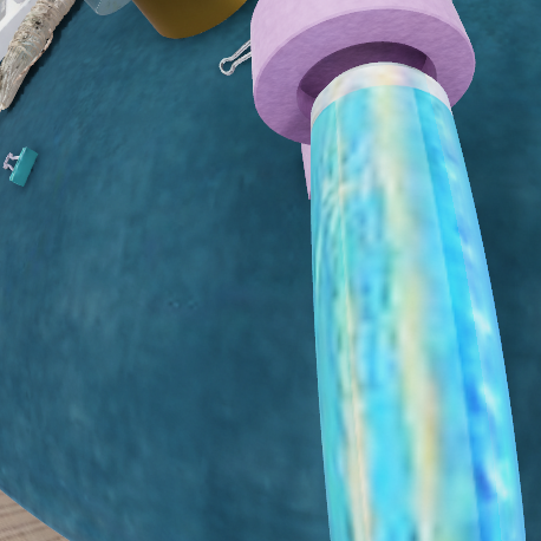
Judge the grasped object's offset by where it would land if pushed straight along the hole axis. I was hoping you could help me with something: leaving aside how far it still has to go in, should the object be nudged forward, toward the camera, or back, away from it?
back

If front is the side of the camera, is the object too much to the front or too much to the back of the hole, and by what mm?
Too much to the front, 2.5 mm.

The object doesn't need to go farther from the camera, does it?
Yes, it does.

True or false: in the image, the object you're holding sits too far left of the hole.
False

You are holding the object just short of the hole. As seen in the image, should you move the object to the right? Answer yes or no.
No

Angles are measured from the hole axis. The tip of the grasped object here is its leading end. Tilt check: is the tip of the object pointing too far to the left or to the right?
right

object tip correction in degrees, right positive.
-5

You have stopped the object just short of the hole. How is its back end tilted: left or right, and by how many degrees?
Left, 5°

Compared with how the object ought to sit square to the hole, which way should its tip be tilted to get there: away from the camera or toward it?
Toward it
